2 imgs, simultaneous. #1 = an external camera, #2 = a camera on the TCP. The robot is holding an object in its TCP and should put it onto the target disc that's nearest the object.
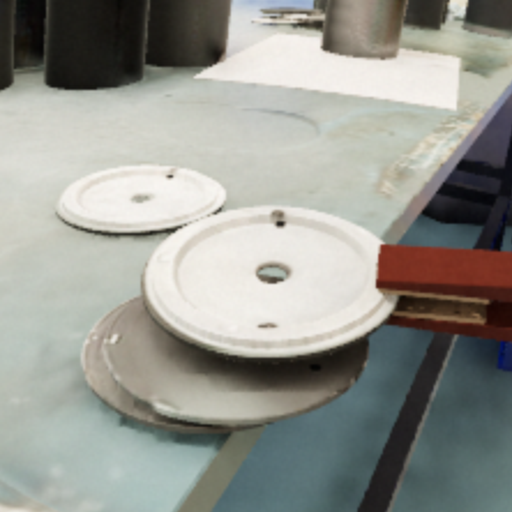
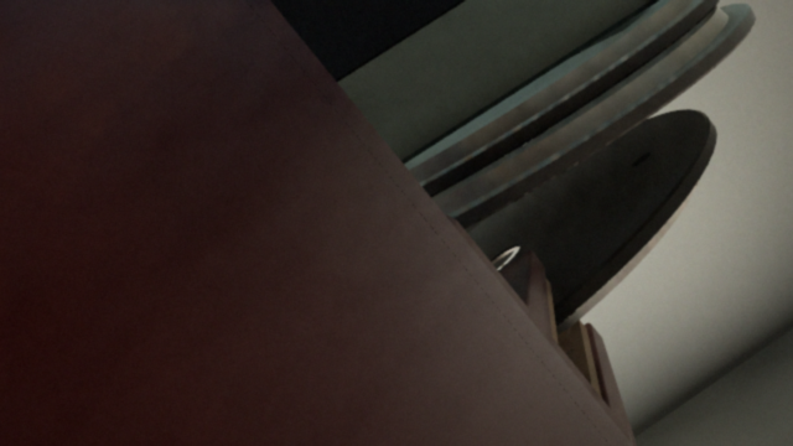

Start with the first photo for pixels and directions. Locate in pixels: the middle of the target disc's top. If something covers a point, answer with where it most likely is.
(236, 334)

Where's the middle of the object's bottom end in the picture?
(271, 277)

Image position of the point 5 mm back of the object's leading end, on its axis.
(271, 265)

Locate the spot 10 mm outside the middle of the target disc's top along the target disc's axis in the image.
(236, 308)

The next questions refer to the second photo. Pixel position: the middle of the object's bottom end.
(496, 263)

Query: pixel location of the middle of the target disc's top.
(529, 146)

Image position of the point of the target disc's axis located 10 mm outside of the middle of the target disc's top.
(555, 189)

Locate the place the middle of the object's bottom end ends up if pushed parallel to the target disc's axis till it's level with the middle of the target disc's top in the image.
(455, 198)

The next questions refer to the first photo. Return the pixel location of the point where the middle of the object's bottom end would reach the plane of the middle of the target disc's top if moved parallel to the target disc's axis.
(270, 313)

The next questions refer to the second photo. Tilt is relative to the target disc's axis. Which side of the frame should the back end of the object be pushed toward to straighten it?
Left

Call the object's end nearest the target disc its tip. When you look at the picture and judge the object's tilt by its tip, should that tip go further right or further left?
The tip should go further right.

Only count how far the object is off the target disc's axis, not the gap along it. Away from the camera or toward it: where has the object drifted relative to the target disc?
Toward it

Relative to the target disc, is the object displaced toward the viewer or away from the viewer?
Toward the viewer
